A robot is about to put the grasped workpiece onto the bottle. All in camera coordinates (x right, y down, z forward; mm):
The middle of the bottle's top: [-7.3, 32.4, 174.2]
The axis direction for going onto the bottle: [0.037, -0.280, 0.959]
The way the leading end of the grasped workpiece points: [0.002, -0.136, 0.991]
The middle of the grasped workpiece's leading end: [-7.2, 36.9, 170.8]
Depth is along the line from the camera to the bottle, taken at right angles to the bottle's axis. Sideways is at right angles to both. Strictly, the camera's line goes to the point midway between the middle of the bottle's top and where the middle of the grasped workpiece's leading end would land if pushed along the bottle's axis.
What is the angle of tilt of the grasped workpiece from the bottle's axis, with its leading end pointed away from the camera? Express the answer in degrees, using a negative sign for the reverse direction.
9

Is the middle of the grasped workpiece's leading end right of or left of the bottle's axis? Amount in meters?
0.0008 m right

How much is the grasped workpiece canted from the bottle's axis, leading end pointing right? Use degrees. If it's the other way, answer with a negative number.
-1

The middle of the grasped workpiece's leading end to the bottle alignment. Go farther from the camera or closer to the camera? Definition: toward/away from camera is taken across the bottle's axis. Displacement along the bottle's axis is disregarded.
Closer
